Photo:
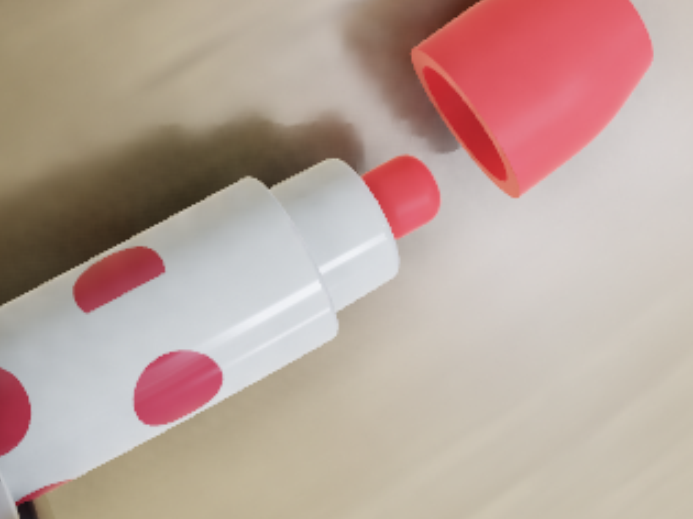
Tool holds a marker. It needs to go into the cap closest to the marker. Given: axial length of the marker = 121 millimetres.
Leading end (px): (428, 179)
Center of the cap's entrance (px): (464, 124)
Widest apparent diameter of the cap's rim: 141 px
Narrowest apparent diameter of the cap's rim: 26 px
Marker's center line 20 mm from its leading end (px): (245, 281)
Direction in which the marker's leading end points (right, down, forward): [0.88, -0.46, 0.13]
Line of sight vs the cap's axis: 79°
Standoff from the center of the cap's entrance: 5.9 mm
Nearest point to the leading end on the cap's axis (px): (415, 159)
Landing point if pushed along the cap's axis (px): (477, 144)
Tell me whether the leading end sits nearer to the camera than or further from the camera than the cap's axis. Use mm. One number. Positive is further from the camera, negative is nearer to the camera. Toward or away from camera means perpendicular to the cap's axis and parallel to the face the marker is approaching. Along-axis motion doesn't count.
0.5
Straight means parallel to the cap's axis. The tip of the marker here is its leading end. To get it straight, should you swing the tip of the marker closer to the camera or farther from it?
closer
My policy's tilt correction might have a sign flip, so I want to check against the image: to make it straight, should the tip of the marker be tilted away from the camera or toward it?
The tip should be tilted toward the camera.
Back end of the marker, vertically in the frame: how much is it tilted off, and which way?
6°, up
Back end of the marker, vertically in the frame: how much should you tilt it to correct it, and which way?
6°, down
